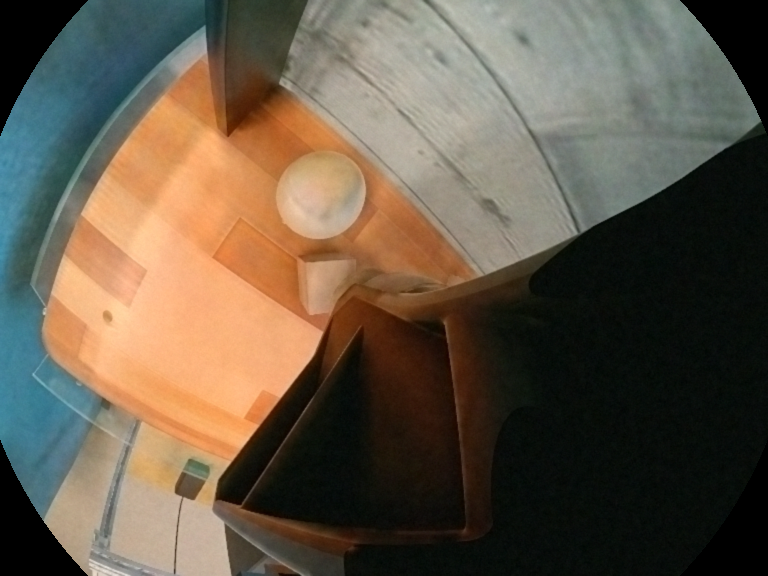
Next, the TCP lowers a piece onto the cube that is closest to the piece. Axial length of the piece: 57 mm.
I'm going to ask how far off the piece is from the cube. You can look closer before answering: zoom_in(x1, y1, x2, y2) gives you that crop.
zoom_in(220, 210, 410, 400)
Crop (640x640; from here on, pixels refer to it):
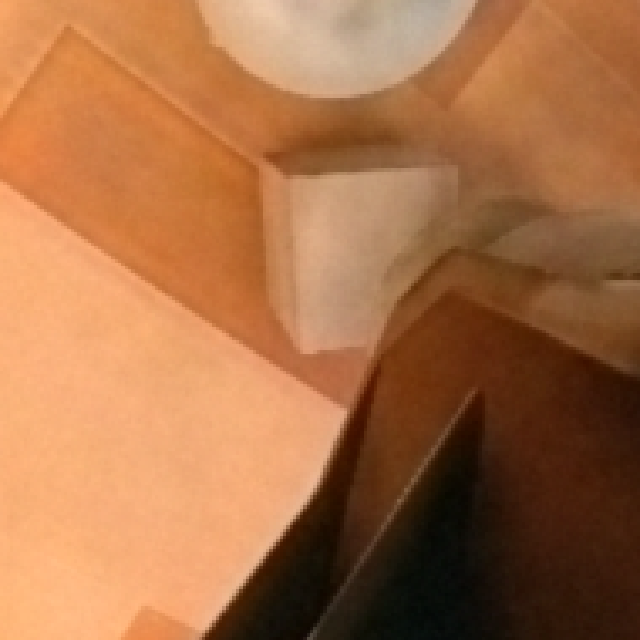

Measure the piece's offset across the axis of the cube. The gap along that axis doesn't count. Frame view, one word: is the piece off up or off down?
down

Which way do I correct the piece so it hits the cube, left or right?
left

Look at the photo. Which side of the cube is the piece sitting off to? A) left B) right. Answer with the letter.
B

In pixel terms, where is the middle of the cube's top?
[377, 258]

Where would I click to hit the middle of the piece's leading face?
[501, 331]

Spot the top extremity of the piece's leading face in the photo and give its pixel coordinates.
[497, 196]

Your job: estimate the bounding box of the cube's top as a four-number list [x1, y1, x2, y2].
[288, 164, 459, 354]

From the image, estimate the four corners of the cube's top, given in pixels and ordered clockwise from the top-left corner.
[288, 174], [459, 164], [459, 334], [297, 354]

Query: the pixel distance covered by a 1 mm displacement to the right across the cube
5.9

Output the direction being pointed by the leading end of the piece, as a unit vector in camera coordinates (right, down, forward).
[-0.37, -0.20, 0.91]

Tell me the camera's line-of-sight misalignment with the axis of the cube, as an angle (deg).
21°

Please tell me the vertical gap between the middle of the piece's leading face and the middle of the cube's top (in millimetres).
19.9 mm

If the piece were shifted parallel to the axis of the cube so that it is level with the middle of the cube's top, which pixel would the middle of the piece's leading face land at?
[454, 296]
